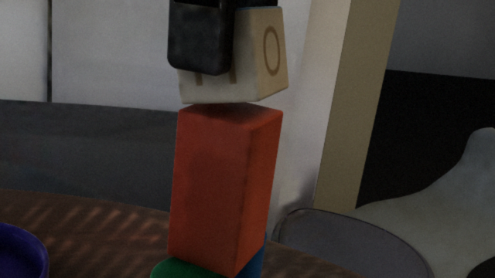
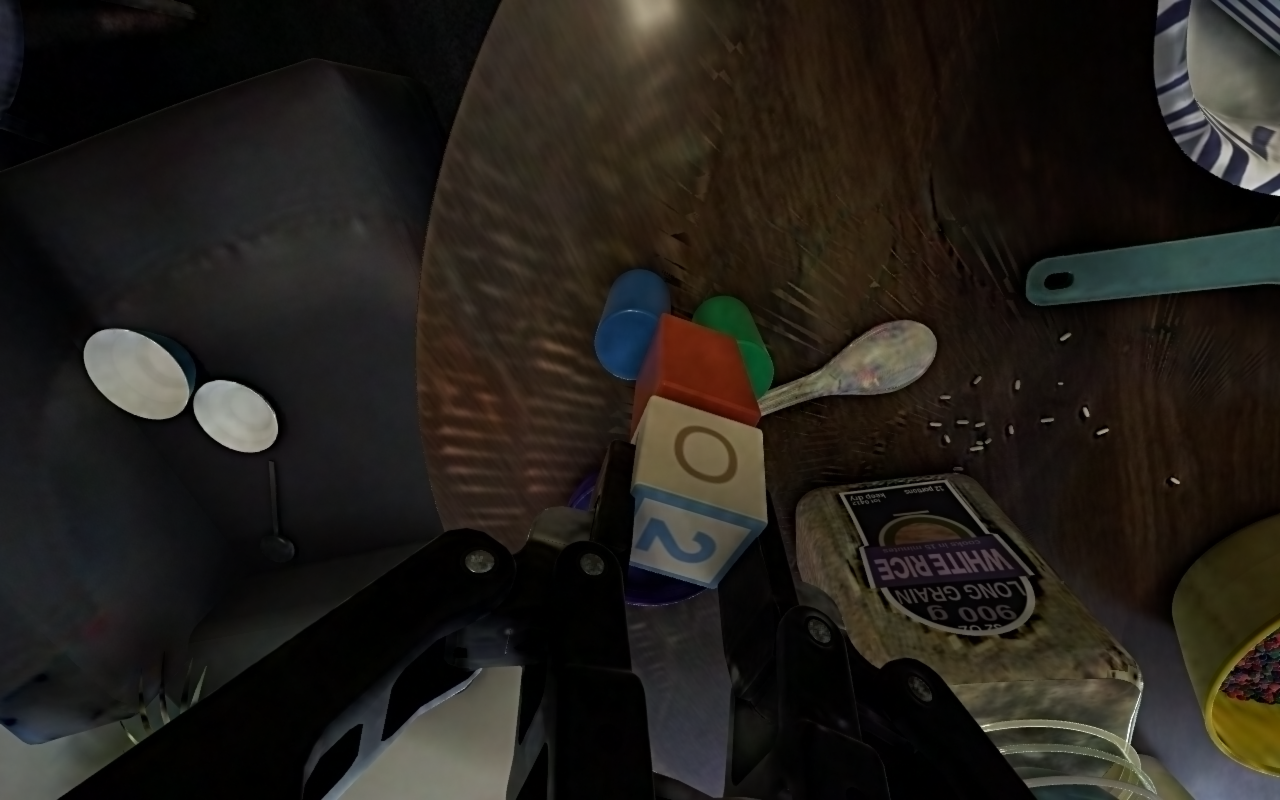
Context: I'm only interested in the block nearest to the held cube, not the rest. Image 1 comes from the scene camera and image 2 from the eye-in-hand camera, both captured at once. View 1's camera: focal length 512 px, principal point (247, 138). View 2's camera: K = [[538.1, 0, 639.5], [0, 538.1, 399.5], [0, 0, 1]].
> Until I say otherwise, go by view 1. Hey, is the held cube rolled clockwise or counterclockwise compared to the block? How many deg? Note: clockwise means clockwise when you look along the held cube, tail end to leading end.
1 degree counterclockwise
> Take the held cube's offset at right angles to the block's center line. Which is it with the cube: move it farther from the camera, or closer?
Move it closer to the camera, 1.6 mm.
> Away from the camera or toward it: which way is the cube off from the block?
away
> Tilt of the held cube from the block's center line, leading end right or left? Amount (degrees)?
13 degrees right
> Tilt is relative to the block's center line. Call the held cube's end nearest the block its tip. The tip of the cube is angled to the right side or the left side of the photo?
It is angled to the right side.
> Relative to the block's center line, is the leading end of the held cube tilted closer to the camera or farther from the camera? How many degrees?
7 degrees closer
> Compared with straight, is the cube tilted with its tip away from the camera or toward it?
It's tilted with its tip toward the camera.
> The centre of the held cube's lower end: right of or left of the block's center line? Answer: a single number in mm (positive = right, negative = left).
0.9
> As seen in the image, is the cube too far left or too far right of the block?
Too far right
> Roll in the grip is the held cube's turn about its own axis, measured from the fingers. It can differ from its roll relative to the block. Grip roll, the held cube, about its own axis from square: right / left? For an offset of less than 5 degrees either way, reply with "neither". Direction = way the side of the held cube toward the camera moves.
neither
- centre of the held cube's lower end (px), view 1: (237, 96)
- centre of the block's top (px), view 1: (233, 109)
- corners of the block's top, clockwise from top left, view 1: (176, 108), (216, 94), (285, 110), (253, 128)
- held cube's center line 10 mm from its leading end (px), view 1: (234, 69)
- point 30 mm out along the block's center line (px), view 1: (242, 27)
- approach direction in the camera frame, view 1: [-0.12, 0.94, 0.33]
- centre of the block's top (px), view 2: (692, 441)
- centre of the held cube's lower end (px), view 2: (687, 448)
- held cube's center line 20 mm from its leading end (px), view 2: (682, 507)
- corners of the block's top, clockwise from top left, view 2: (661, 379), (764, 414), (720, 496), (625, 466)
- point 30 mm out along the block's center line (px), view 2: (698, 510)
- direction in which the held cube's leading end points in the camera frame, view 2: [0.13, -0.65, 0.75]
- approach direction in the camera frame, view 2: [0.04, -0.46, 0.89]
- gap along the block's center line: 4.8 mm
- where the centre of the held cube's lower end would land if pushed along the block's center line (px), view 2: (686, 439)
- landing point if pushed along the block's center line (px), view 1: (235, 108)
